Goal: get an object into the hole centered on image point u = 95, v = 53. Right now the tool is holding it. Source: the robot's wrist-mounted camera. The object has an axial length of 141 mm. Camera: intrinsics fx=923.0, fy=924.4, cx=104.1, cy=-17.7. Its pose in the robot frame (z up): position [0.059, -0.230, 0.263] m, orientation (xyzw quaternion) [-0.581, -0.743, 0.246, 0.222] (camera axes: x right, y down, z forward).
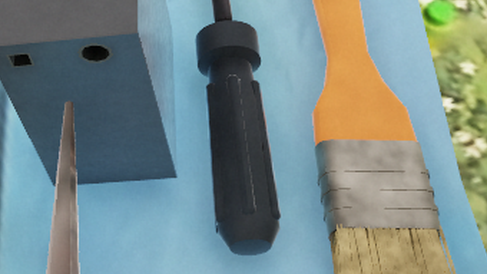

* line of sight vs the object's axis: 47°
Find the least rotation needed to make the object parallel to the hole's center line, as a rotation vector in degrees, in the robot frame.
[-3, 12, -1]
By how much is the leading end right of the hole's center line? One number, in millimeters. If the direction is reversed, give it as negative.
-6
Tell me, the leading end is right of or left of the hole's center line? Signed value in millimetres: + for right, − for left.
-6
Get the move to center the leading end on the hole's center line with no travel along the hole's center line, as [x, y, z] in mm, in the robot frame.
[-1.2, 5.7, 3.6]
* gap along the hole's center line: 13 mm
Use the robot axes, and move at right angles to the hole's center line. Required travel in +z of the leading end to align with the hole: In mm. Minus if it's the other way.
+4
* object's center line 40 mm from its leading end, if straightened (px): (61,264)
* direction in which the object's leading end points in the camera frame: [0.00, -0.63, 0.77]
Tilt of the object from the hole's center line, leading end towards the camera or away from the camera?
away
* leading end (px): (69,103)
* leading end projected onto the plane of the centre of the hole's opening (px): (71,60)
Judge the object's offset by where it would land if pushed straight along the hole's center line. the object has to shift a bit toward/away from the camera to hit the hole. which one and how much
toward, 4 mm
